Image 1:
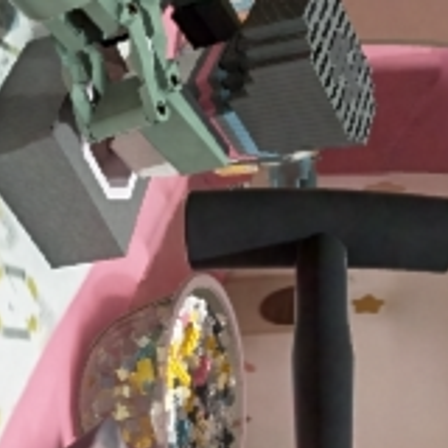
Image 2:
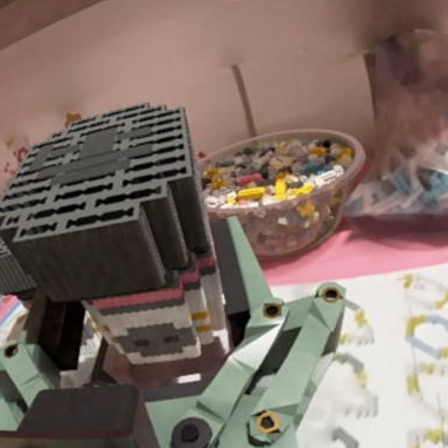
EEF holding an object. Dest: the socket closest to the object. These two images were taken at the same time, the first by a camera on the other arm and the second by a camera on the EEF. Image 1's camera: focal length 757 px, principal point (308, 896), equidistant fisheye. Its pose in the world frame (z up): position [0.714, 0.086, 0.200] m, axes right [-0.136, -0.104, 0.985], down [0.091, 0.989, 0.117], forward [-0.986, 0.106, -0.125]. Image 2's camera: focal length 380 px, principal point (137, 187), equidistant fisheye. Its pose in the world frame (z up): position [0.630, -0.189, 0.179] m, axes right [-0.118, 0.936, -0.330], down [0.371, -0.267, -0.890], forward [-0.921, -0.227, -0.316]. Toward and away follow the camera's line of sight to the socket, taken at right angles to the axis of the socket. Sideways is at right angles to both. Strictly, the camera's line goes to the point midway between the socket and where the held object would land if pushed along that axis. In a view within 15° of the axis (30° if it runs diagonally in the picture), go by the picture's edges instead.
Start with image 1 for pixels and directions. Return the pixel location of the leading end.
(140, 126)
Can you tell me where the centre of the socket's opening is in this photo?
(115, 129)
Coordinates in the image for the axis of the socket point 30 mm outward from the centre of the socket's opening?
(175, 120)
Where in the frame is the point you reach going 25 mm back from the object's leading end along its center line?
(186, 113)
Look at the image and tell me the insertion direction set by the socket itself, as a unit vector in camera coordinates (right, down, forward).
[-0.99, -0.12, 0.13]
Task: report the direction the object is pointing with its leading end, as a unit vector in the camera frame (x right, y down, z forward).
[-0.92, -0.21, 0.32]
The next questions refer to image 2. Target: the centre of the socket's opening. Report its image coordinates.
(174, 336)
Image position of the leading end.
(166, 319)
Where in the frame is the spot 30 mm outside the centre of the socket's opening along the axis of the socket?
(157, 294)
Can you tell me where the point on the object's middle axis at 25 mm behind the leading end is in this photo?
(154, 288)
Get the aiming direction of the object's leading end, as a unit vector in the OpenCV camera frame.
[0.28, 0.81, 0.52]
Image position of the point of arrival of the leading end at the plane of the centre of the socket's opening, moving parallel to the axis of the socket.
(173, 335)
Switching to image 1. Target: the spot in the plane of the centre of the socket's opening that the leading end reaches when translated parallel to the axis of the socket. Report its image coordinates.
(116, 130)
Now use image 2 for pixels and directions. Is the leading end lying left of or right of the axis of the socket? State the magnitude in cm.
0.02 cm left
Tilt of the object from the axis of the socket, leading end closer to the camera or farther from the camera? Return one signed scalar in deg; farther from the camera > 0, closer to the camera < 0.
13.0
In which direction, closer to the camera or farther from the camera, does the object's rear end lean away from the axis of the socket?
Closer
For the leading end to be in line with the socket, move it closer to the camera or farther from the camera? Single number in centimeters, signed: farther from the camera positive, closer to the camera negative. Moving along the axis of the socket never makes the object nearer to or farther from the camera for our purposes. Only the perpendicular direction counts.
-0.10
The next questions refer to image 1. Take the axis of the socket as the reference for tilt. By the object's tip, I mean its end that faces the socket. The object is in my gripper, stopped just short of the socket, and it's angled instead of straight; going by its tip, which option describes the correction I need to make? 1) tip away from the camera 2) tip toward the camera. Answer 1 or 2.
2
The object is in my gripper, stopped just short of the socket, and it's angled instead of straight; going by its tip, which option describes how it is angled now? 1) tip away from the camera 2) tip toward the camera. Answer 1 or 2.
1
